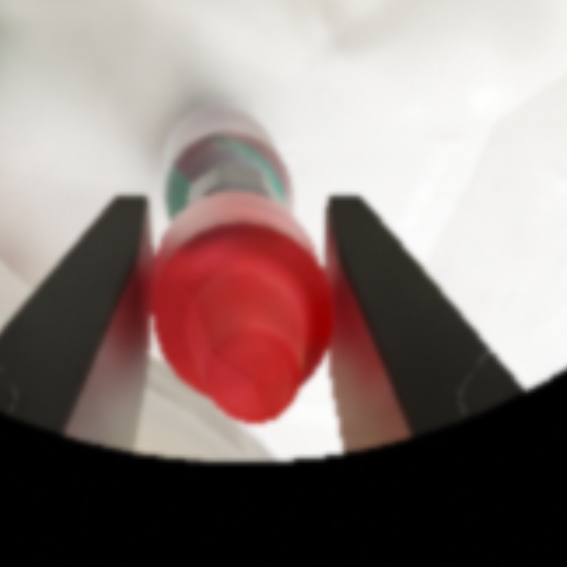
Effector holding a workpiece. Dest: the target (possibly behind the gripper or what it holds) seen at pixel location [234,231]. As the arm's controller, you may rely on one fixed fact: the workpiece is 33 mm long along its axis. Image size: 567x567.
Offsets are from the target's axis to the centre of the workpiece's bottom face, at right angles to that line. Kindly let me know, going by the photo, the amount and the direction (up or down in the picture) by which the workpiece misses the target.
Up, 5.1 mm
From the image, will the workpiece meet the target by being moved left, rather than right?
No
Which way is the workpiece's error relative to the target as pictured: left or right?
Left
